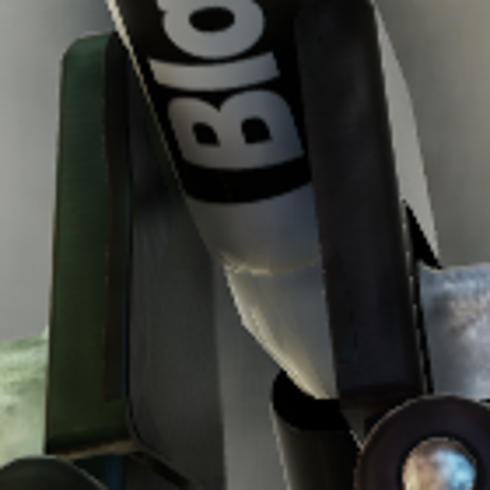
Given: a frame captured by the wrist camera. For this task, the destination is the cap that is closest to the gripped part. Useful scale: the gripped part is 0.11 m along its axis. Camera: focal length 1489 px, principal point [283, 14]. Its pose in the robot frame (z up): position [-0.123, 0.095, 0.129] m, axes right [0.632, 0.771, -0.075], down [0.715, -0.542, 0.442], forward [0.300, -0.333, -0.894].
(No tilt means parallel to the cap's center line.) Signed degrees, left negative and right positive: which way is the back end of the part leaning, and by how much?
-2°
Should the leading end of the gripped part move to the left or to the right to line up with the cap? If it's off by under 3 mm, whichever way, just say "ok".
ok
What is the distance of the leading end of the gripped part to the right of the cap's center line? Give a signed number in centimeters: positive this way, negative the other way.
0.0
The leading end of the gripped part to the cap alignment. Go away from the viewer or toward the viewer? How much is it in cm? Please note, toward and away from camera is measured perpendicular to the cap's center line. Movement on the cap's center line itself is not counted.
0.0 cm
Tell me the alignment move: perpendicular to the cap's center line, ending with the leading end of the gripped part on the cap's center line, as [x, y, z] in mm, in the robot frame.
[0.1, 0.3, -0.2]
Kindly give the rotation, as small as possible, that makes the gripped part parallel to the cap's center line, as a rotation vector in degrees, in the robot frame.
[-1, -3, -1]
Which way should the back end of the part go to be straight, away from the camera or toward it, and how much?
Away from the camera, 3 degrees.
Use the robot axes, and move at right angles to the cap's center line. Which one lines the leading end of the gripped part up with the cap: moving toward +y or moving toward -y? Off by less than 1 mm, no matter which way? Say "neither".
neither
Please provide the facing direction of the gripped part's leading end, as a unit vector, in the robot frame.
[0.91, -0.41, -0.05]
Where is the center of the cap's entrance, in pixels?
[342, 381]
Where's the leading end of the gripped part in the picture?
[336, 369]
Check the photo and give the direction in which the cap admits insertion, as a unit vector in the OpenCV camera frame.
[0.24, 0.88, 0.41]
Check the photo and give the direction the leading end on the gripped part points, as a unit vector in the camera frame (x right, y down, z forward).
[0.26, 0.85, 0.45]
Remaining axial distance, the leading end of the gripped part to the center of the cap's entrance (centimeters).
0.2 cm
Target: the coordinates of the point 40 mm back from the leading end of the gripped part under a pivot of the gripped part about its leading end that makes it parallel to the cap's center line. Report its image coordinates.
[236, 21]
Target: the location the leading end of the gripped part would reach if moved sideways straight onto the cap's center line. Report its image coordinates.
[338, 368]
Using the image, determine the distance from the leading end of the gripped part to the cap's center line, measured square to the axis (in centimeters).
0.0 cm
